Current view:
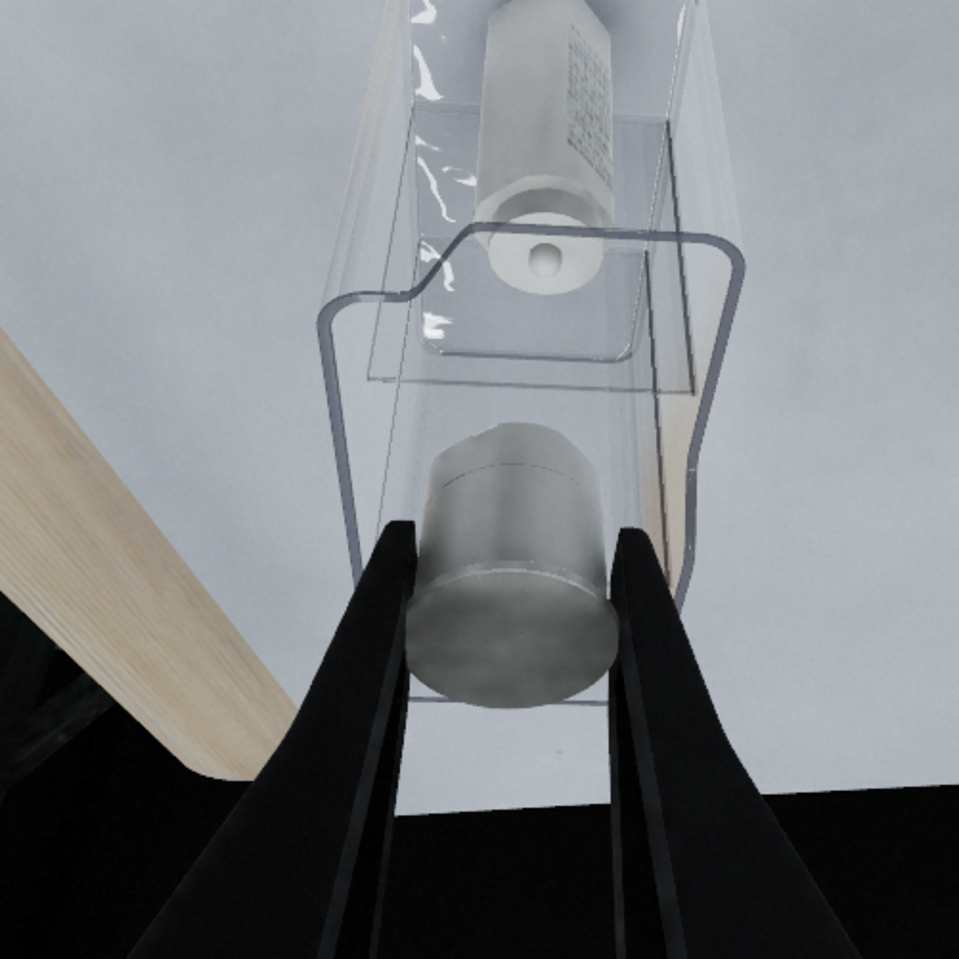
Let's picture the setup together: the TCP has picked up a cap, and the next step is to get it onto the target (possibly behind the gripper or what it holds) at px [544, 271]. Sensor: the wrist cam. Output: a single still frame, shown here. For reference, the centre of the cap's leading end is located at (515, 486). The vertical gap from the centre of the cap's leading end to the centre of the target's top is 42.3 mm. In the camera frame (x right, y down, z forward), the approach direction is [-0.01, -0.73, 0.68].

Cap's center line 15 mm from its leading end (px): (511, 571)
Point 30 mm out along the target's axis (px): (540, 417)
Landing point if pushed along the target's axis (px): (525, 270)
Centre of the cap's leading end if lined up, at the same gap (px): (538, 487)

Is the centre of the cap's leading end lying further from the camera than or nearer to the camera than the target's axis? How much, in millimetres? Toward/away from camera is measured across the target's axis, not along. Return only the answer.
0 mm

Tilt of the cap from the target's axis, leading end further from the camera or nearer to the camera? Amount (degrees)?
10 degrees further
